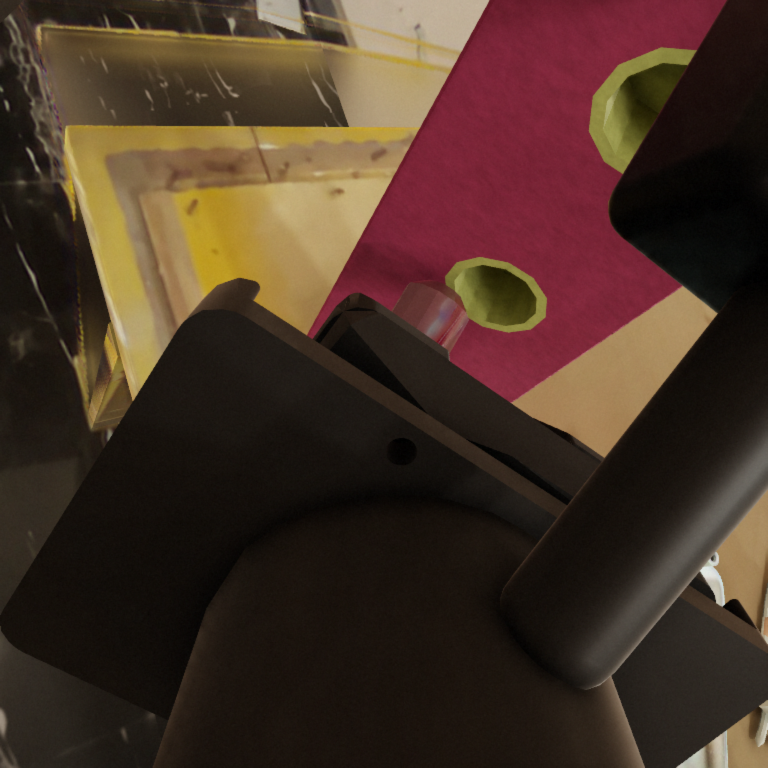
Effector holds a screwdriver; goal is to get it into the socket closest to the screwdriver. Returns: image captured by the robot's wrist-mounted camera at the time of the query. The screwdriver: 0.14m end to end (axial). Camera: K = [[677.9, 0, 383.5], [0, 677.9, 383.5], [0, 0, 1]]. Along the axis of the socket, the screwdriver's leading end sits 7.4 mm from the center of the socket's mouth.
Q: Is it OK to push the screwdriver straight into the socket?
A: Not yet. Tilt the screwdriver's rear end 6° right and 20° toward the camera, pivoting on its leading end. Shift the screwdriver 14.1 mm right and 1.9 mm away from the camera. Then slide it straight in.
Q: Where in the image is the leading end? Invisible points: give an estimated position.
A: (444, 291)
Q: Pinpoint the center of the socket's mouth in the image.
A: (494, 296)
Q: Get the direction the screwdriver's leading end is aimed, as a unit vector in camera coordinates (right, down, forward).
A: [0.51, -0.85, 0.15]
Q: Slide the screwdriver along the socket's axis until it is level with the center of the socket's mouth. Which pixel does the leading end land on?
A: (453, 273)
